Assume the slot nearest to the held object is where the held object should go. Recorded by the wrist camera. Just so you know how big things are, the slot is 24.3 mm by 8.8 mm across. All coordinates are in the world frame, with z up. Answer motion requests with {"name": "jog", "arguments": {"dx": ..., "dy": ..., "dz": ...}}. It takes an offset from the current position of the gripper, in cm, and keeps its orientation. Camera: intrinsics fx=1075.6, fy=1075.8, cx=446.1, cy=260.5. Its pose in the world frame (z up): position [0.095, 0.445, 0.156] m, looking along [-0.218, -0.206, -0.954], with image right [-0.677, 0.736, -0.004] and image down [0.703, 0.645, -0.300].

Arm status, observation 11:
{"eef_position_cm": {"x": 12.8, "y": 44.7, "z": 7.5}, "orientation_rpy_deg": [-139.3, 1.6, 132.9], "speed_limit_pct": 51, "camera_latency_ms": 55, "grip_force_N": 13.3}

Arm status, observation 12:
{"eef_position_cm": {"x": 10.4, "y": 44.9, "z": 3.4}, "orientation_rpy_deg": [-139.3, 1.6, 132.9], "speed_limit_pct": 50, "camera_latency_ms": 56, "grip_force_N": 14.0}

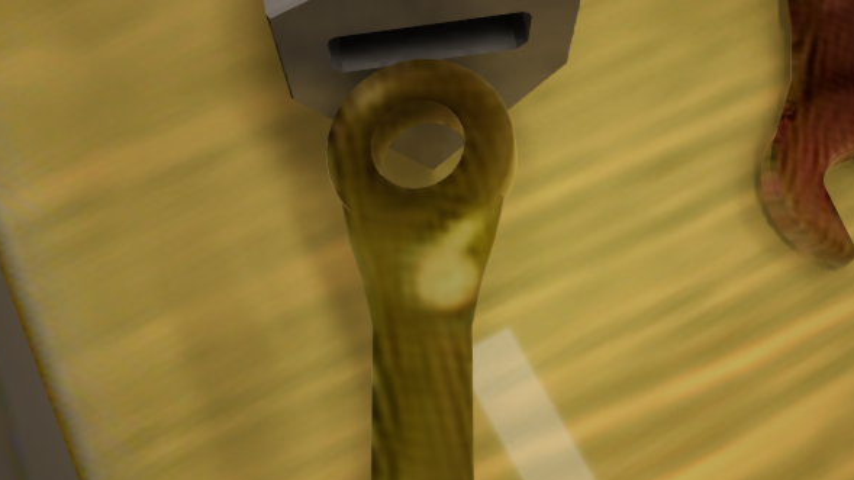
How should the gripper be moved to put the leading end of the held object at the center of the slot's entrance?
{"name": "jog", "arguments": {"dx": -0.1, "dy": 0.0, "dz": 0.6}}

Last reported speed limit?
50%

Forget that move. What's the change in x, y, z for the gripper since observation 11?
{"x": -2.4, "y": 0.2, "z": -4.1}

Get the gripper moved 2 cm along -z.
{"name": "jog", "arguments": {"dx": 0.0, "dy": 0.0, "dz": -2.0}}
